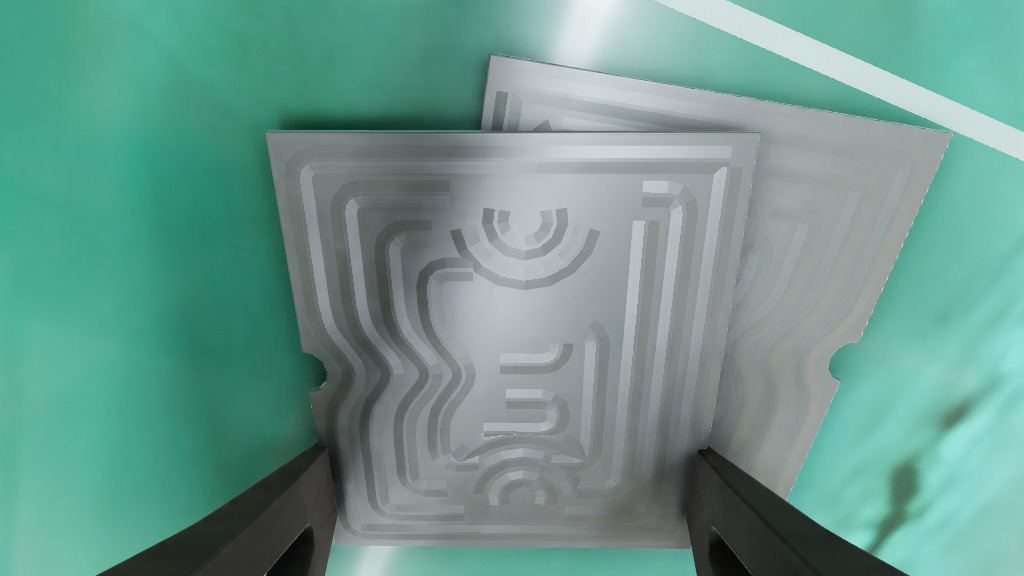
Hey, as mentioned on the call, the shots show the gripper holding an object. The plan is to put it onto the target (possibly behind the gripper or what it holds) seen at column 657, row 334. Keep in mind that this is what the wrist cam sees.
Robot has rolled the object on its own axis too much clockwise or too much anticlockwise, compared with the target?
anticlockwise
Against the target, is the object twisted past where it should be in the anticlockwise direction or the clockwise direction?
anticlockwise
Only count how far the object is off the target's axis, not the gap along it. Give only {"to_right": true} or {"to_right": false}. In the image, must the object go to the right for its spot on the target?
{"to_right": true}
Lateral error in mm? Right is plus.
-25 mm
